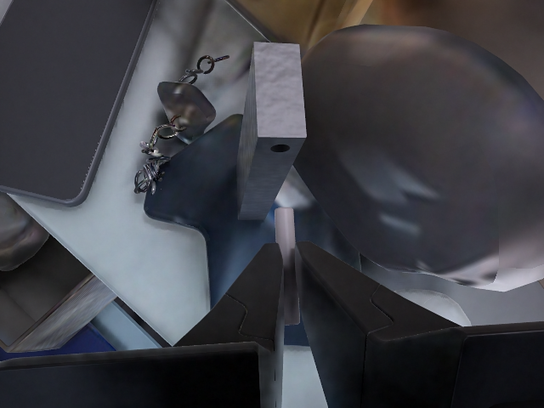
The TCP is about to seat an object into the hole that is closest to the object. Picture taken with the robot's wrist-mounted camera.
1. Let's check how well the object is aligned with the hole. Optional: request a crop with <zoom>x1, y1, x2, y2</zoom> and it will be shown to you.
<zoom>160, 110, 380, 330</zoom>
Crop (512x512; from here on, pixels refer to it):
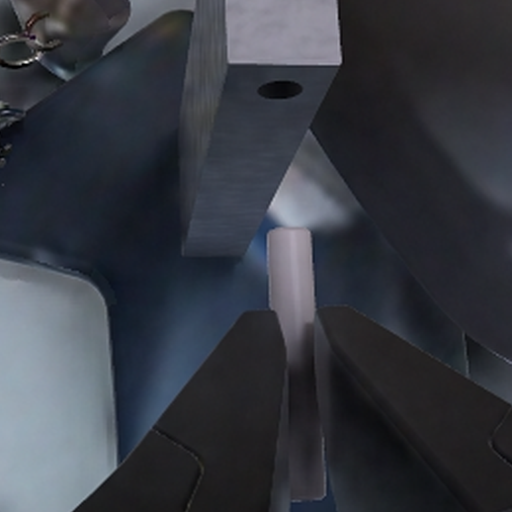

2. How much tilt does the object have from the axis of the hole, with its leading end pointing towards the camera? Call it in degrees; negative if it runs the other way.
4

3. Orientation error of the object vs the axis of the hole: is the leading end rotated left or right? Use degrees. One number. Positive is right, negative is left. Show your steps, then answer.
Leading end at x=288, y=230
30 mm back along its center line: x=302, y=474
If it were straight, that would be at x=302, y=475
The difference has a component of 0.9 px left
At about 8.41 px/mm, that's 0.9 / 8.41 = 0.1 mm
Its back end leans asin(0.1 / 30) = 0° that way
Answer: 0

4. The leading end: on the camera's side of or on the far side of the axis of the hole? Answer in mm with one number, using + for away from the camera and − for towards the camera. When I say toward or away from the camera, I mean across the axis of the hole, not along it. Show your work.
Leading end at x=288, y=230, hole at x=280, y=90
Gap along the axis ≈ 19.9 mm
Pushed straight in, it lands at x=279, y=85
Its miss has a component of 5.1 px towards the camera
Scale that way ≈ 3.07 px/mm
Offset = 5.1 / 3.07 = 1.7 mm
Answer: -1.7
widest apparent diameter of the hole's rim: 47 px
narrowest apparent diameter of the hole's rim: 19 px
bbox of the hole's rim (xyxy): [256, 80, 303, 99]
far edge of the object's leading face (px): x=288, y=234
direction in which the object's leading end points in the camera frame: [-0.05, -0.98, 0.20]
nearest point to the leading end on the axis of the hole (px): x=288, y=233
